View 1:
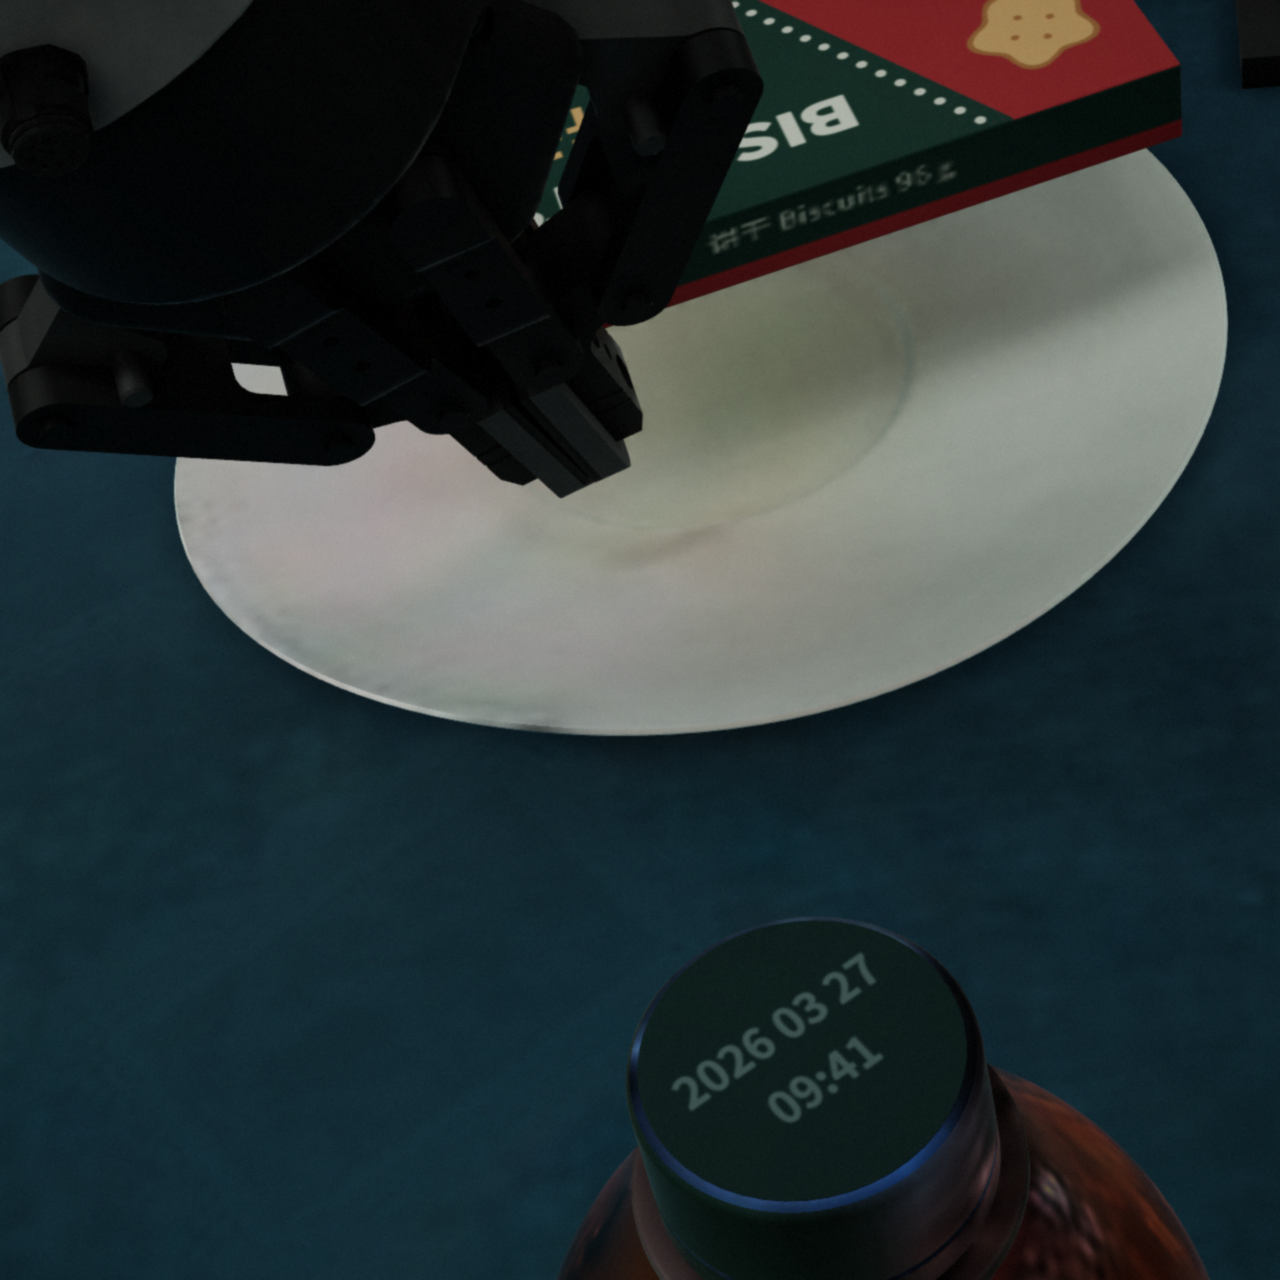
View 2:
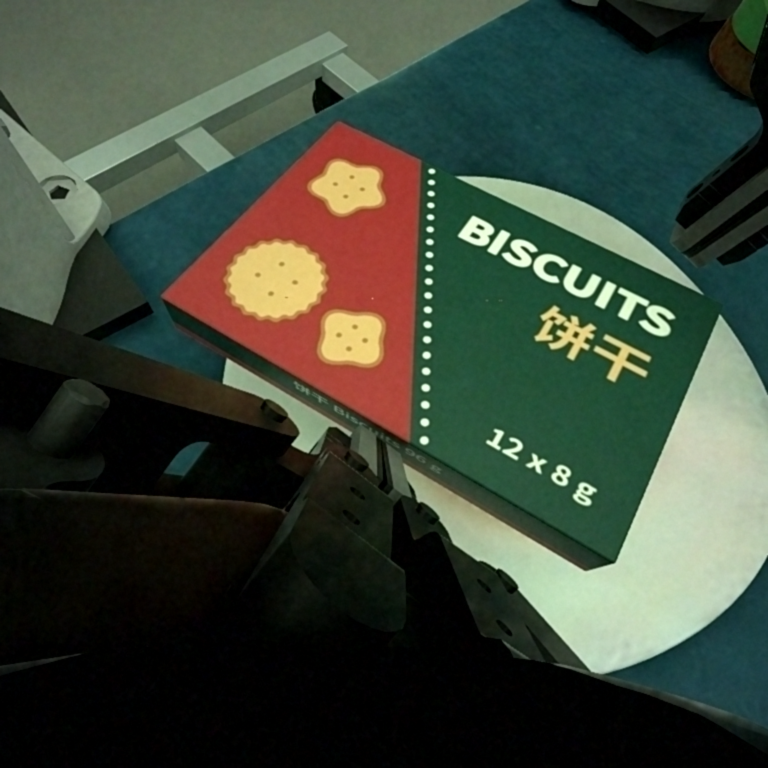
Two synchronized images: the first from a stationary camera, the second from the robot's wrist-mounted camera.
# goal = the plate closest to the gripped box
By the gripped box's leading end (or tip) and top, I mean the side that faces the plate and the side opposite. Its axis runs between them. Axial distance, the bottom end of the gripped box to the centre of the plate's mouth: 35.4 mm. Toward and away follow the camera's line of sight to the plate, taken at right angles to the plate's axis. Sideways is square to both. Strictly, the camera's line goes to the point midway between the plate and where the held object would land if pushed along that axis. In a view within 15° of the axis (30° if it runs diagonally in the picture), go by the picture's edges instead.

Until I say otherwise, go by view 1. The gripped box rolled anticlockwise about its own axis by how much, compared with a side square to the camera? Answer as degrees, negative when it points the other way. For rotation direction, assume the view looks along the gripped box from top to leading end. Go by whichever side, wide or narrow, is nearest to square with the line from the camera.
12
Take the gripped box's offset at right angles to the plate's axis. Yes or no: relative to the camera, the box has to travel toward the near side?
Yes
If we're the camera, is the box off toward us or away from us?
away from us
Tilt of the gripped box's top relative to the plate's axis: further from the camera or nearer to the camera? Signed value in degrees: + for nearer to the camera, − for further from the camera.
1
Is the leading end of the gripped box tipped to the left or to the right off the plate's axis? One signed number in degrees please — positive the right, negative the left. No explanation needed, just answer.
0
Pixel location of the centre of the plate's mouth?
[681, 341]
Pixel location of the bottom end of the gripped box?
[765, 122]
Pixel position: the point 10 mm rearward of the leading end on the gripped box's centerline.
[758, 81]
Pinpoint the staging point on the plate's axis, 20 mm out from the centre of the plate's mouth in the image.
[664, 265]
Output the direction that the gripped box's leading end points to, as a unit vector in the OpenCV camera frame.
[0.17, 0.67, 0.73]
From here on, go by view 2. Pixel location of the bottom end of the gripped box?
[446, 329]
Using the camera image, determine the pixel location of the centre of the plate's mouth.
[508, 384]
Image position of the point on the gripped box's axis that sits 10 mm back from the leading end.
[452, 312]
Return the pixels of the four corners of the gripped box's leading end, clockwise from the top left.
[339, 153], [690, 330], [597, 579], [175, 328]
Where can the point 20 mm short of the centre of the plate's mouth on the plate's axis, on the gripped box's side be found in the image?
[525, 360]
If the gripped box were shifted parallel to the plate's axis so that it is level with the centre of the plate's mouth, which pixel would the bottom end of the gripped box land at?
[428, 377]
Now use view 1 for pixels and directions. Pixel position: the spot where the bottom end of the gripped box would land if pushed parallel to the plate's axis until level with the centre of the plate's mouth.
[789, 259]
